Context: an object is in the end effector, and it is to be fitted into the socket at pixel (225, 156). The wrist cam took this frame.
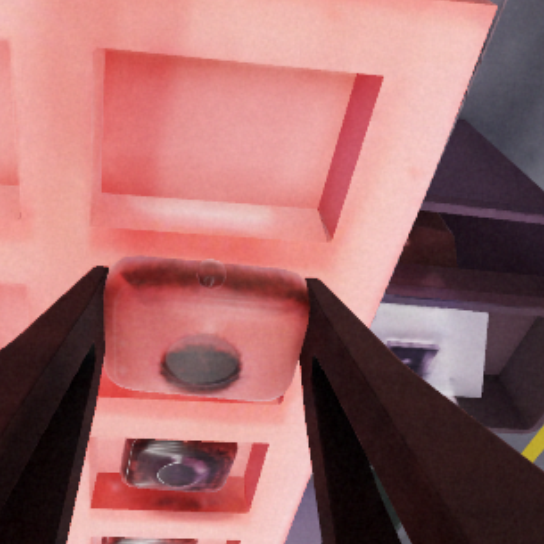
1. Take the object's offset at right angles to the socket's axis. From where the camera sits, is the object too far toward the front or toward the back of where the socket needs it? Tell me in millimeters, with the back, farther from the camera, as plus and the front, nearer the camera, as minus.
+25.5 mm
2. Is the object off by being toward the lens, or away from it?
Away from the lens, 25.5 mm.
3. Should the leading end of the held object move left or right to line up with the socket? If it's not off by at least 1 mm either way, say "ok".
right
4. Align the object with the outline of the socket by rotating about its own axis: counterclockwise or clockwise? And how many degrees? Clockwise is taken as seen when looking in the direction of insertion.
1° clockwise
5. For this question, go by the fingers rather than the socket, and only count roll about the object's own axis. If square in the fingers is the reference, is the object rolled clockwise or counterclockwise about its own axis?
clockwise
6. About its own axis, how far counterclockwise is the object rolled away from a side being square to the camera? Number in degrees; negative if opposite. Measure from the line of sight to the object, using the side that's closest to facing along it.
-4
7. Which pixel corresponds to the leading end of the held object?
[203, 315]
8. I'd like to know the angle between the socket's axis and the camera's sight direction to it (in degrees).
34
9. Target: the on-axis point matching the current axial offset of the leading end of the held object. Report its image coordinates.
[233, 221]
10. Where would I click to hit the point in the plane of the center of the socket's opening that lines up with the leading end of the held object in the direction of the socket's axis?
[200, 242]
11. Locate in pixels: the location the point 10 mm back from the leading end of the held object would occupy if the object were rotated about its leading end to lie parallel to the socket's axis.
[205, 357]
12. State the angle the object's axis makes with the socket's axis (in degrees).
4
